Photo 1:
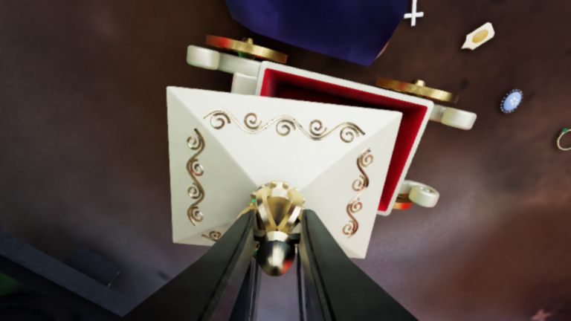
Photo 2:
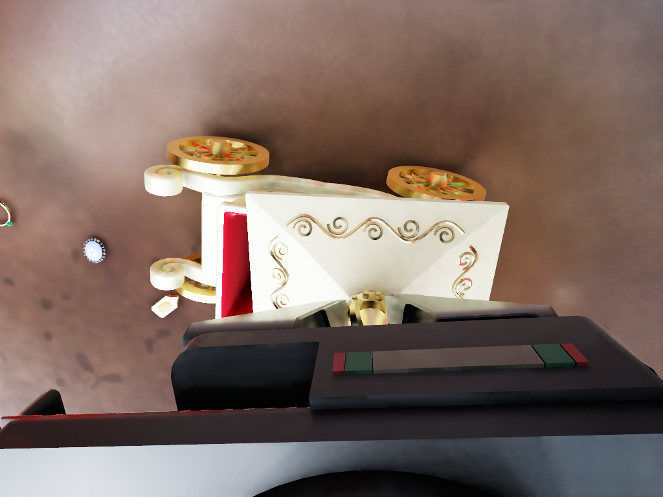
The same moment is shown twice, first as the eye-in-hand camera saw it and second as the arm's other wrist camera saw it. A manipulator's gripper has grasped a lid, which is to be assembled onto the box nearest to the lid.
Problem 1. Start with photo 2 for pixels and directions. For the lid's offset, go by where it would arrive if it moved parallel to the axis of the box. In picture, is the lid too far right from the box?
Yes
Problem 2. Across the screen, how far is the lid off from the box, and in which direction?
26 mm to the right
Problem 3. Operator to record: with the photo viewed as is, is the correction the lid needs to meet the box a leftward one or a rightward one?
Leftward
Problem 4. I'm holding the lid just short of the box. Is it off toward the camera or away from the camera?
It's off toward the camera.
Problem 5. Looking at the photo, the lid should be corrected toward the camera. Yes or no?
No
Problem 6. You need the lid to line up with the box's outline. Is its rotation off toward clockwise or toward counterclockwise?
It's off toward counterclockwise.
